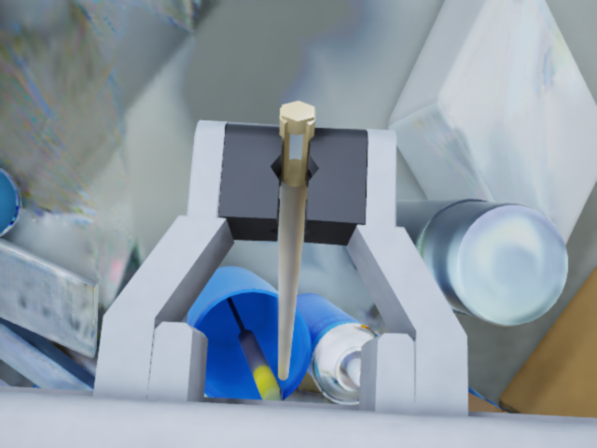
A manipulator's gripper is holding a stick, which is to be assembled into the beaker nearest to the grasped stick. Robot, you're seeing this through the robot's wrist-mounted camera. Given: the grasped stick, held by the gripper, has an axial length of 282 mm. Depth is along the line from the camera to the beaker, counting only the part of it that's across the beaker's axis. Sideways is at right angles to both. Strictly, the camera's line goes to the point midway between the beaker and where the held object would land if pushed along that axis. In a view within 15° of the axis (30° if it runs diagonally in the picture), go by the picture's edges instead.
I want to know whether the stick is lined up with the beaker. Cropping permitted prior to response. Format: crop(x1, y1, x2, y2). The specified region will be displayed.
crop(140, 188, 400, 448)
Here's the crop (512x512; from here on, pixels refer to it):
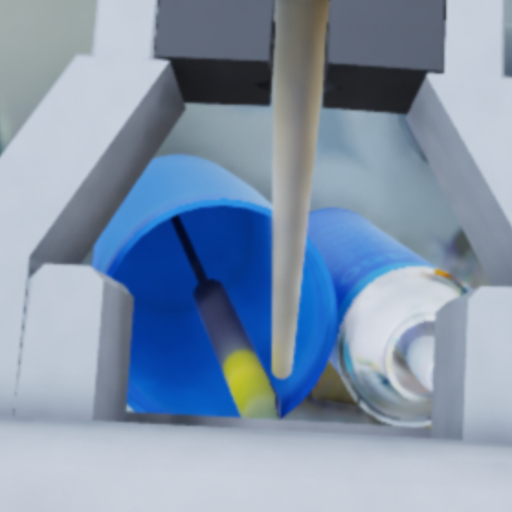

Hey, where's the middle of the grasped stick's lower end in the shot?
(281, 368)

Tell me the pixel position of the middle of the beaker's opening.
(218, 319)

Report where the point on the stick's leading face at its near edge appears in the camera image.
(276, 359)

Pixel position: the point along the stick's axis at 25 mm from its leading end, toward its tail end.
(282, 355)

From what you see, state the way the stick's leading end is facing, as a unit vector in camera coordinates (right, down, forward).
[-0.03, 0.37, 0.93]

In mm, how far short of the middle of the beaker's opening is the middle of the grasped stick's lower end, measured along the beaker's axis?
Hard to tell when looking along the axis: probably 0 to 34 mm. A look from the side would help.

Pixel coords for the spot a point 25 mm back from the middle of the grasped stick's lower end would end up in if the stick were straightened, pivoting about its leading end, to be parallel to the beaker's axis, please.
(297, 393)

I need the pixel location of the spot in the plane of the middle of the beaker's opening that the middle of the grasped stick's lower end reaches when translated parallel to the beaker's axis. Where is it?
(269, 348)

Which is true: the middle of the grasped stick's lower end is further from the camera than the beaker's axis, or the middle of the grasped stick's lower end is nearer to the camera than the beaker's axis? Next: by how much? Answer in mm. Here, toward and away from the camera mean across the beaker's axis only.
15.9 mm further

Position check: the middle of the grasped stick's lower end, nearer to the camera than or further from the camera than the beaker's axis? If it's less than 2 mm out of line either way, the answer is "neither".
further

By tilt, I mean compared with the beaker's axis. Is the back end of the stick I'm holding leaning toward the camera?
Yes.
